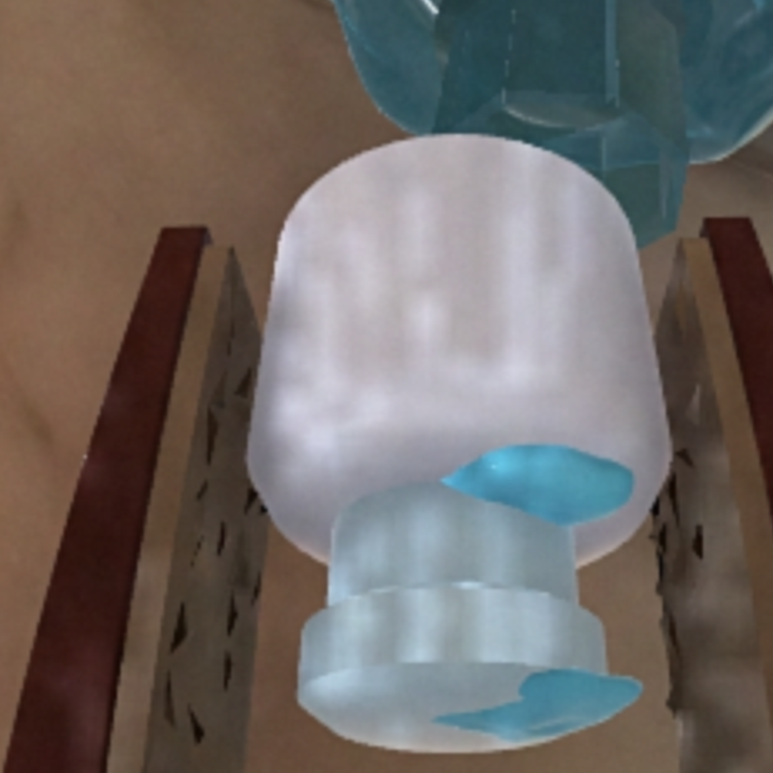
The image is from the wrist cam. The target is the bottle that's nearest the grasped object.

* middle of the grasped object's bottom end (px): (456, 276)
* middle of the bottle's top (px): (557, 189)
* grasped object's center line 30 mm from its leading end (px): (460, 608)
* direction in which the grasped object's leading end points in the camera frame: [0.00, -0.70, 0.72]
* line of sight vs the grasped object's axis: 47°
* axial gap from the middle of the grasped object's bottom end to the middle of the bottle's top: 12.0 mm
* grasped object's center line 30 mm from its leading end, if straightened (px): (402, 616)
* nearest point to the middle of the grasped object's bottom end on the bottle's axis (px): (551, 289)
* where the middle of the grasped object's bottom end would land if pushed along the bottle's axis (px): (472, 176)
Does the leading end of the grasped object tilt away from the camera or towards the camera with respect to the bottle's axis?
away
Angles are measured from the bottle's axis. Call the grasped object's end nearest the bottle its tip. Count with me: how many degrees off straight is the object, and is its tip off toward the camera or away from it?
5 degrees, away from the camera.
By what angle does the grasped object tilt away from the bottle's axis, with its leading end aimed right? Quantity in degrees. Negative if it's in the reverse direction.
-7
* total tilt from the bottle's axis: 9°
